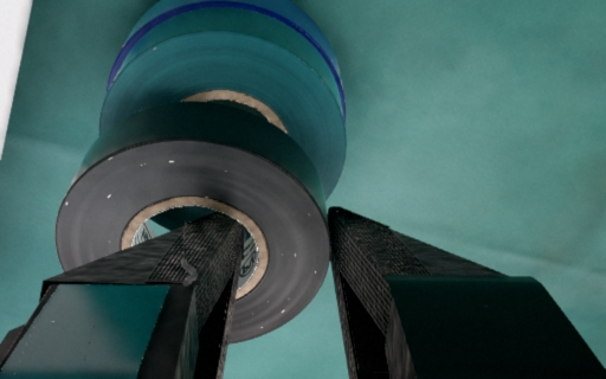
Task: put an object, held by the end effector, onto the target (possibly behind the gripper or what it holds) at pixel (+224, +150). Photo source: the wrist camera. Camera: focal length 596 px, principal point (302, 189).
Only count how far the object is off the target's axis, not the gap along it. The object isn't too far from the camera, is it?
Yes, it is.
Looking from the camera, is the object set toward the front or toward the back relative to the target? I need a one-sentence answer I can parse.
It is set toward the back.
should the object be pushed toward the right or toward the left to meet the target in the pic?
toward the right
